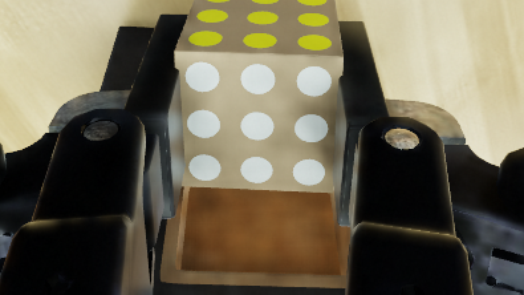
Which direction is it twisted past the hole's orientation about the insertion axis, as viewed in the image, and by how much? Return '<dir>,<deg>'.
clockwise,4.2

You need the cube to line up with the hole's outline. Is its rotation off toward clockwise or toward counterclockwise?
It's off toward clockwise.

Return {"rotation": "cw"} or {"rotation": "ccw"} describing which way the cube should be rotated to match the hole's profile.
{"rotation": "ccw"}

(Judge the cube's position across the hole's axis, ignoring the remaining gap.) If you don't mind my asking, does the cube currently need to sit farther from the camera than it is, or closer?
closer

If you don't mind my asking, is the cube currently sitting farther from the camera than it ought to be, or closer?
farther

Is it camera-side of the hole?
No.

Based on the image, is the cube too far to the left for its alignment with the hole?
Yes

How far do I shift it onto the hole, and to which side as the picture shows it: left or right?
2.5 mm to the right

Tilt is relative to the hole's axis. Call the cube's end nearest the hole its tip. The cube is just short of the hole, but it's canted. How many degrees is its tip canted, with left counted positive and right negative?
-4.1°

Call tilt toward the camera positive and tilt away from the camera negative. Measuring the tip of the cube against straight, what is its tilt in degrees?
+9.9°

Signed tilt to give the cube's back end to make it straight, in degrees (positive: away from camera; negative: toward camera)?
-9.9°
